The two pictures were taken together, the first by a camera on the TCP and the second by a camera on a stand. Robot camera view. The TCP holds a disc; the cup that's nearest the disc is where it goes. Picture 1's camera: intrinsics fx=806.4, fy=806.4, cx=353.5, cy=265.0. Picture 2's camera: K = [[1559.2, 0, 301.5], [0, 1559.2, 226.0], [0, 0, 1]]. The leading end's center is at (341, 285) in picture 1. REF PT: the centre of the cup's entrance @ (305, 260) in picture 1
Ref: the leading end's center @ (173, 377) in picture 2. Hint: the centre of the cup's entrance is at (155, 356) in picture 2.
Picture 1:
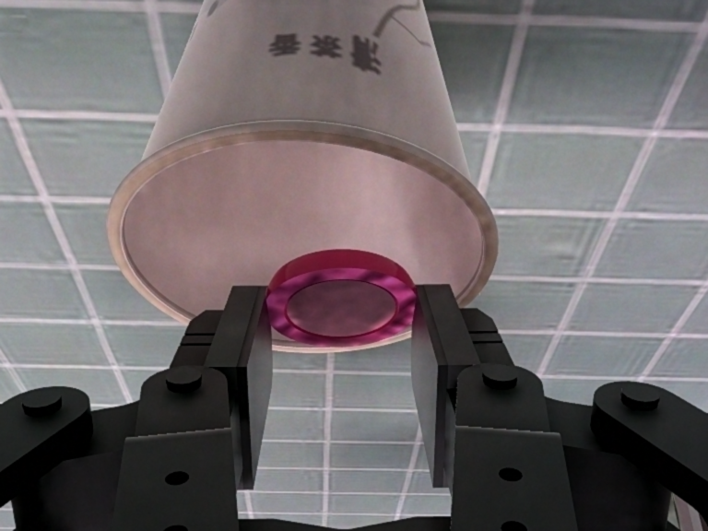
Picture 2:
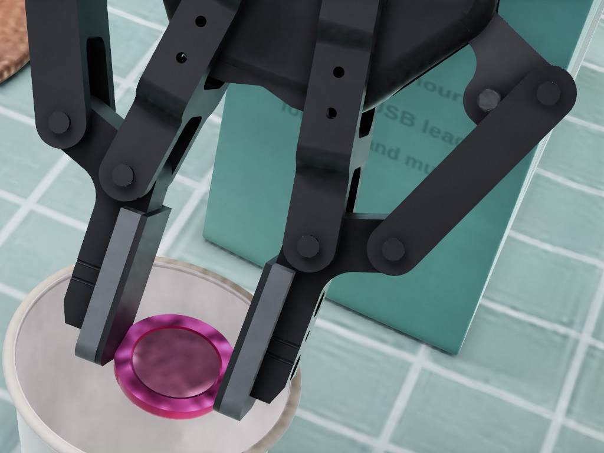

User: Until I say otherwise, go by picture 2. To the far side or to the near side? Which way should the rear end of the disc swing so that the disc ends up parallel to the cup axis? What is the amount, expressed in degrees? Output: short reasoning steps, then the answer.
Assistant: If it were straight, the disc would be seen about 41° from end-on
It's seen about 40° from end-on
Its rear end leans 41 - 40 = 1° to the near side, so its leading end points to the far side
Final answer: Far side, 1 degree

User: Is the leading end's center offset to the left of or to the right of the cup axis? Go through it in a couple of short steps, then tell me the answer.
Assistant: Leading end at (173, 377), cup at (155, 356)
Gap along the axis ≈ 1.8 mm
Pushed straight in, it lands at (172, 382)
Its miss has a component of 21.2 px right
Scale that way ≈ 4.12 px/mm
Offset = 21.2 / 4.12 = 5.1 mm
Final answer: Right

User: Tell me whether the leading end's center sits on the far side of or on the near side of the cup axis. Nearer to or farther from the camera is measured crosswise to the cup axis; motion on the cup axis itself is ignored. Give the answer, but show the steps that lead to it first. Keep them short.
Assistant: Picture 2: leading end at (173, 377), cup at (155, 356)
Picture 1: leading end at (341, 285), cup at (305, 260)
Let g be the gap along the axis, d the offset away from picture 2's camera, and s the offset to the right in picture 2
s ≈ 5.2 mm
In picture 2 it looks -4.2 mm out along the axis: 0.66 g + 0.75 d - 0.01 s = -4.2
In picture 1 it looks 4.5 mm out along the axis: 0.81 g - 0.55 d - 0.2 s = 4.5
Solving: g = 1.9 mm, d = -7.2 mm
Final answer: Near side
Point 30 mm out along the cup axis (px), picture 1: (298, 403)
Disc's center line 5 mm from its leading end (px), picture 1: (341, 306)
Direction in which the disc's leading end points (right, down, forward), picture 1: [-0.02, -0.82, 0.57]
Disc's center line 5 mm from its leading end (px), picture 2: (176, 364)
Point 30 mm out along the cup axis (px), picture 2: (168, 271)
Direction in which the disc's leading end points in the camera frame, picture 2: [-0.18, 0.70, 0.69]
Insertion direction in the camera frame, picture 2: [-0.17, 0.71, 0.68]
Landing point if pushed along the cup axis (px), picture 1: (341, 277)
